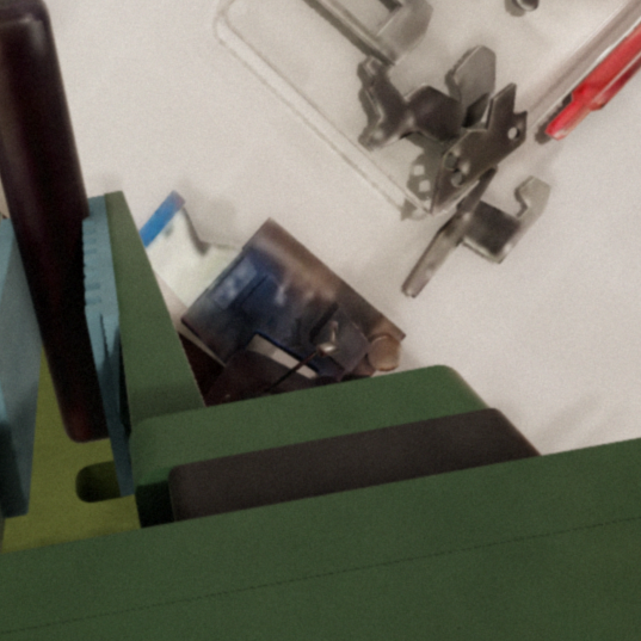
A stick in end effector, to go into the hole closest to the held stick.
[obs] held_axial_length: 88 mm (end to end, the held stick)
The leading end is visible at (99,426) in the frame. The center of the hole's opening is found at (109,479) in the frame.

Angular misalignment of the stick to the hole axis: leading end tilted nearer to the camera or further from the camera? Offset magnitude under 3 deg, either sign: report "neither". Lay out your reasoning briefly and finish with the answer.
If it were straight, the stick would be seen about 57° from end-on
It's seen about 42° from end-on
Its back end leans 57 - 42 = 15° nearer to the camera, so its leading end points further from the camera
=> Further

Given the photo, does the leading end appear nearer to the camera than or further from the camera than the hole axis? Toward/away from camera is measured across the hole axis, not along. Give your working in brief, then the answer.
Leading end at (99,426), hole at (109,479)
Gap along the axis ≈ 17.5 mm
Pushed straight in, it lands at (116,509)
Its miss has a component of 30.7 px nearer to the camera
Scale that way ≈ 3.46 px/mm
Offset = 30.7 / 3.46 = 8.9 mm
=> Nearer

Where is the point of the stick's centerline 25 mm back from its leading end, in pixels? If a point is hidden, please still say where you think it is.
(75,325)

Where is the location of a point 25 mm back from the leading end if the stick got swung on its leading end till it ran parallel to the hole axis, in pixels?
(74,303)
